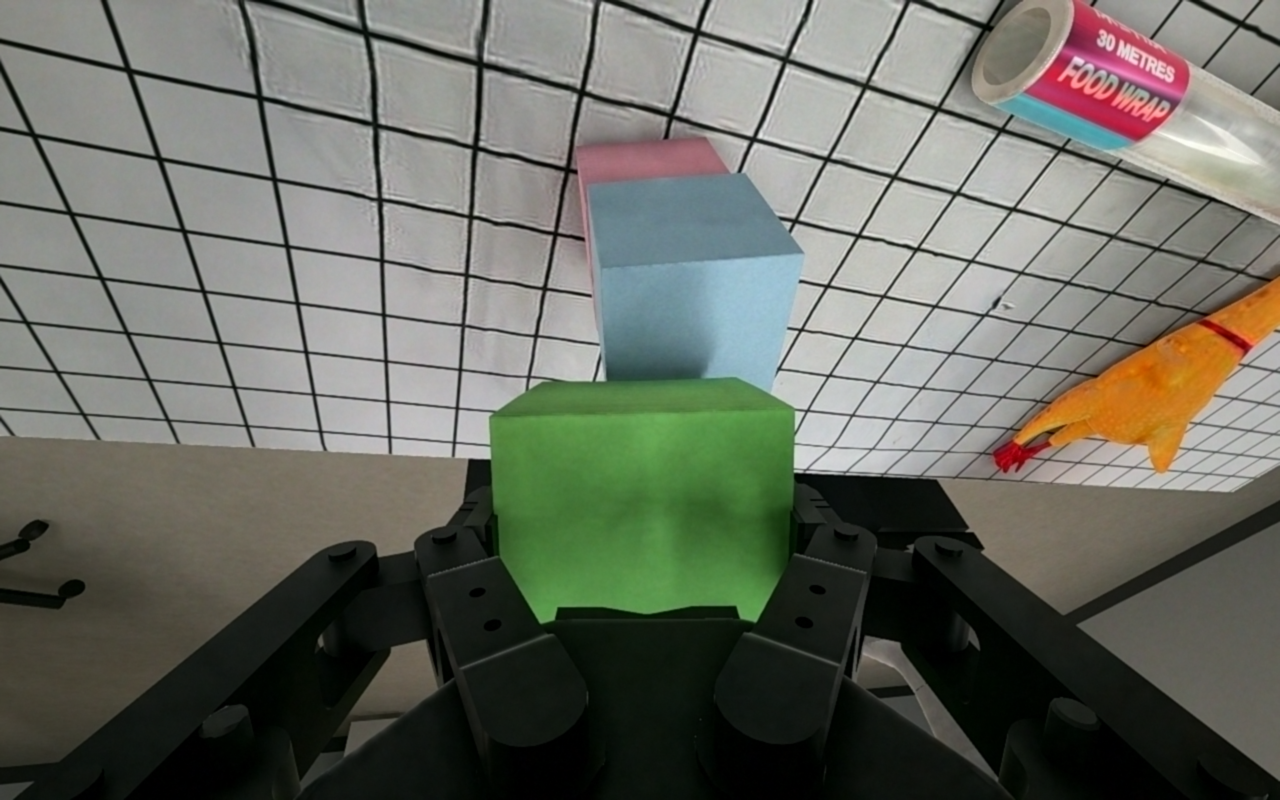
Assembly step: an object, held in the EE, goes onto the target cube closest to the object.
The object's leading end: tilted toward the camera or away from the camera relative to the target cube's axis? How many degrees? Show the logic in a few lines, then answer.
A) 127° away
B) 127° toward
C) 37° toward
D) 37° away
If it were straight, the object would be seen about 53° from end-on
It's seen about 16° from end-on
Its back end leans 53 - 16 = 37° toward the camera, so its leading end points away from the camera
So: D
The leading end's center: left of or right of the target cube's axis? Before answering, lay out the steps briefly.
Leading end at (641, 470), target cube at (696, 346)
Gap along the axis ≈ 30.7 mm
Pushed straight on, it lands at (630, 412)
Its miss has a component of 80.0 px left
Scale that way ≈ 2.49 px/mm
Offset = 80.0 / 2.49 = 32.1 mm
So: left
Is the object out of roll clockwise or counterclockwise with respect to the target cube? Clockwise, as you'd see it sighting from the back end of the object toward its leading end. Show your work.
Across its leading end, its midline runs from (545, 472) to (736, 468)
Matched to the target cube, that would run from (545, 476) to (736, 464)
So it's rolled about 2° clockwise
So: clockwise
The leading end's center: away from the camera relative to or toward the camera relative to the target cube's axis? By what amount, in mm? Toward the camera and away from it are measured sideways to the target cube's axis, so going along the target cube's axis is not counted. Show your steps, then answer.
Leading end at (641, 470), target cube at (696, 346)
Gap along the axis ≈ 30.7 mm
Pushed straight on, it lands at (630, 412)
Its miss has a component of 47.5 px away from the camera
Scale that way ≈ 1.79 px/mm
Offset = 47.5 / 1.79 = 26.5 mm
So: away, 26.5 mm
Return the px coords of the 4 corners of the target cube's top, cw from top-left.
(597, 270), (807, 252), (770, 402), (608, 420)
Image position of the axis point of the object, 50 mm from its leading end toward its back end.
(644, 521)
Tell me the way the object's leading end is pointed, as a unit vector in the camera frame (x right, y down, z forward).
[-0.02, -0.15, 0.99]
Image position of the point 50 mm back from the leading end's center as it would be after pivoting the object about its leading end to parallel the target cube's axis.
(663, 598)
